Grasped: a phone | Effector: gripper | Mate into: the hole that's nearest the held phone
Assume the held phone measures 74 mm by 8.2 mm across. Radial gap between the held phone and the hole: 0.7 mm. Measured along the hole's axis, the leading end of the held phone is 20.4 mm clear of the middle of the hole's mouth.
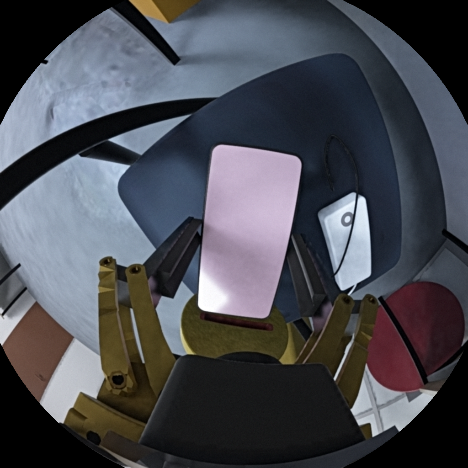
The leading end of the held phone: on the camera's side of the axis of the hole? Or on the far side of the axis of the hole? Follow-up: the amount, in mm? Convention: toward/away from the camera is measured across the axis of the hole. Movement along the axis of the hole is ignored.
8 mm to the camera's side
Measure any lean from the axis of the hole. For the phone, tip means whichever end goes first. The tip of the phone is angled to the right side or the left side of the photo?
It is angled to the right side.
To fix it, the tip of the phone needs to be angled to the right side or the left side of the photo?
It needs to be angled to the left side.
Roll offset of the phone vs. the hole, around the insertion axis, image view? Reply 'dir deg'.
cw 3
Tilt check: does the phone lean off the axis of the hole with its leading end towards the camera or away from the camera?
Towards
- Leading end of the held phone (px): (232, 314)
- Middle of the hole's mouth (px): (237, 322)
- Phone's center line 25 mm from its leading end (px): (236, 294)
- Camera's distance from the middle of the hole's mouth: 20.5 cm
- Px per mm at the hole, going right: 0.9
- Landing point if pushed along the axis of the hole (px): (228, 324)
